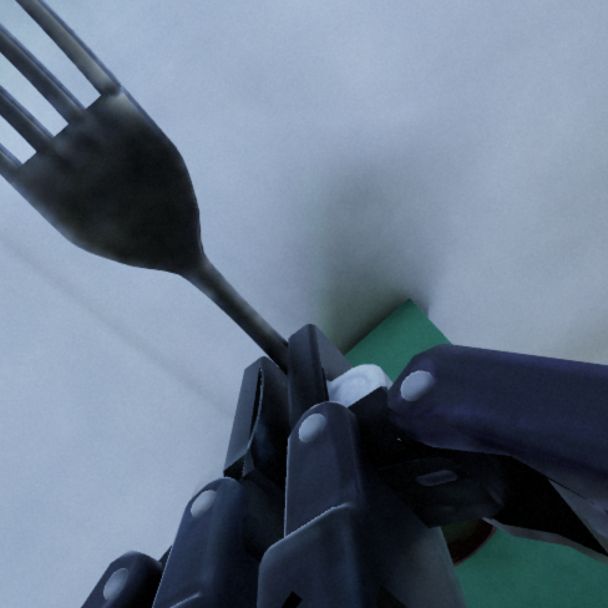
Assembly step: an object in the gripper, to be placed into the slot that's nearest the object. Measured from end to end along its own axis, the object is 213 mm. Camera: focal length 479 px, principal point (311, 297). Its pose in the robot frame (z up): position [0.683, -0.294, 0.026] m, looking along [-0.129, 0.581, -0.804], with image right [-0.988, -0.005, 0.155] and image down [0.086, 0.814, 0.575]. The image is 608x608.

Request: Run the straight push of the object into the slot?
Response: Not yet. Tilt the object's back end 2° to the left and 7° toward the bottom of the picture, pivoting on its leading end. Move the object 2.6 mm to the left and 2.0 mm toward the bottom of the picture. Then guide it straight in.

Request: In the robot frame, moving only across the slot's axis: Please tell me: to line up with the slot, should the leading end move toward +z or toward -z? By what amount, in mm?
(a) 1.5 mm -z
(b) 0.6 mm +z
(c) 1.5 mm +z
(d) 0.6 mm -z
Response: c

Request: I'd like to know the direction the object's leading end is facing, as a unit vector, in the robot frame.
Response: [-0.59, 0.80, 0.11]

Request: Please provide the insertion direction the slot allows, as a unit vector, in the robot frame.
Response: [-0.65, 0.76, 0.00]

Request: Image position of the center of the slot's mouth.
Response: (464, 544)

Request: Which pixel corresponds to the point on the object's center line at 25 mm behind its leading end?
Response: (433, 500)

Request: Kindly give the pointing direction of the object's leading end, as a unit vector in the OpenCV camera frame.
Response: [0.60, 0.66, 0.45]

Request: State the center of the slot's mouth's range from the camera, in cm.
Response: 19.1 cm

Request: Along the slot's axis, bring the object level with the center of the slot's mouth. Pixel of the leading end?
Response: (470, 535)
